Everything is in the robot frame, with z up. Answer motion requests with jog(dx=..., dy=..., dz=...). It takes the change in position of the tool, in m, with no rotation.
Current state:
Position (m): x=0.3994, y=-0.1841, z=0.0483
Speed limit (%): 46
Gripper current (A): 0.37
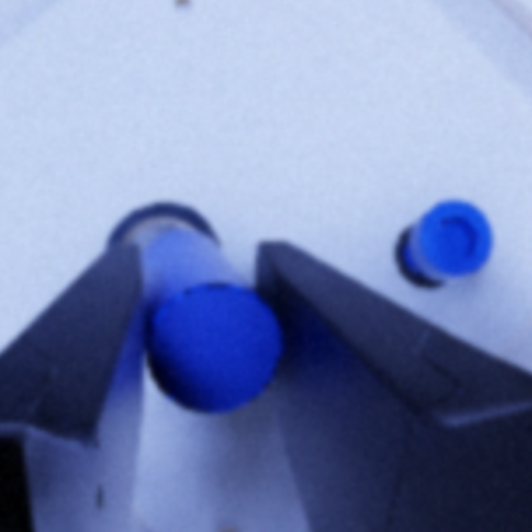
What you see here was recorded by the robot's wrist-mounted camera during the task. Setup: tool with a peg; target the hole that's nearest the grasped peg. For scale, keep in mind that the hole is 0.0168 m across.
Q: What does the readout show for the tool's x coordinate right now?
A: 0.3994 m
